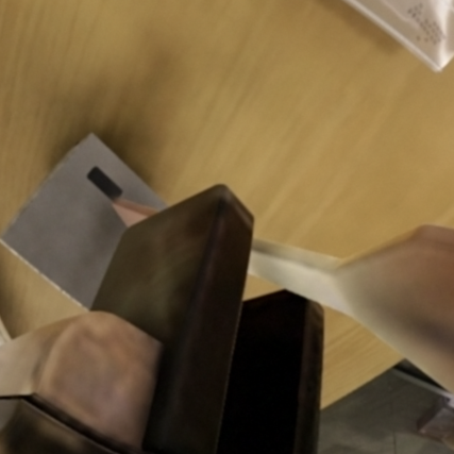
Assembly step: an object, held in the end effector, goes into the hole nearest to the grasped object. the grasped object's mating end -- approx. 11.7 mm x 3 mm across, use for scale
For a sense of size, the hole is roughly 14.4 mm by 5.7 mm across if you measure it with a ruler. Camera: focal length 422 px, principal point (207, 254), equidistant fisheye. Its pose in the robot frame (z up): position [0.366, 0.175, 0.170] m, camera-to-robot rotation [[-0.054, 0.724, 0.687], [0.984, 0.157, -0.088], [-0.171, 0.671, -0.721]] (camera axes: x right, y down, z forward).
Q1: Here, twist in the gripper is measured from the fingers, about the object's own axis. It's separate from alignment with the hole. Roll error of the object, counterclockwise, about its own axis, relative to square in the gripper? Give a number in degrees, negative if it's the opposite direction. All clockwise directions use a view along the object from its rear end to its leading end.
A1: -10
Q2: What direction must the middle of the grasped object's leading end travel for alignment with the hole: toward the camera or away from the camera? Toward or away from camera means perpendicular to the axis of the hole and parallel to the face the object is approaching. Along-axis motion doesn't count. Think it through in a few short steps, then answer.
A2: Leading end at (122, 212), hole at (105, 184)
Gap along the axis ≈ 8.1 mm
Pushed straight in, it lands at (115, 214)
Its miss has a component of 2.5 px away from the camera
Scale that way ≈ 2.65 px/mm
Offset = 2.5 / 2.65 = 0.9 mm
Answer: toward
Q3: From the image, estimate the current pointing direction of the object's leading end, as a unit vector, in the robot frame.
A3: [0.50, -0.55, -0.67]
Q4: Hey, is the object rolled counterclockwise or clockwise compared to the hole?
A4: clockwise
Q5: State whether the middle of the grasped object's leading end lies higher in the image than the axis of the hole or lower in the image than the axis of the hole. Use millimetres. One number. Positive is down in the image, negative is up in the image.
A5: 11.3
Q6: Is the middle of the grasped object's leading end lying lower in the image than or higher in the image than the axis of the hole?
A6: lower
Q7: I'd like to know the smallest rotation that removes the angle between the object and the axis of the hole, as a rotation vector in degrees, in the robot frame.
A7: [-5, -7, 2]
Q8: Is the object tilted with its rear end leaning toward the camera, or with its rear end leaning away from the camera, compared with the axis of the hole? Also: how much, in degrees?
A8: toward, 6°
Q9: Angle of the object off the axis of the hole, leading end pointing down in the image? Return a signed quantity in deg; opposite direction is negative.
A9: -6
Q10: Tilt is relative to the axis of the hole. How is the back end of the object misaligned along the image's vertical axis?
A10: Tilted down
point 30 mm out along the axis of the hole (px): (134, 172)
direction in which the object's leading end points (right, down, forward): [-0.45, -0.18, 0.88]
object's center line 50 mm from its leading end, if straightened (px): (193, 203)
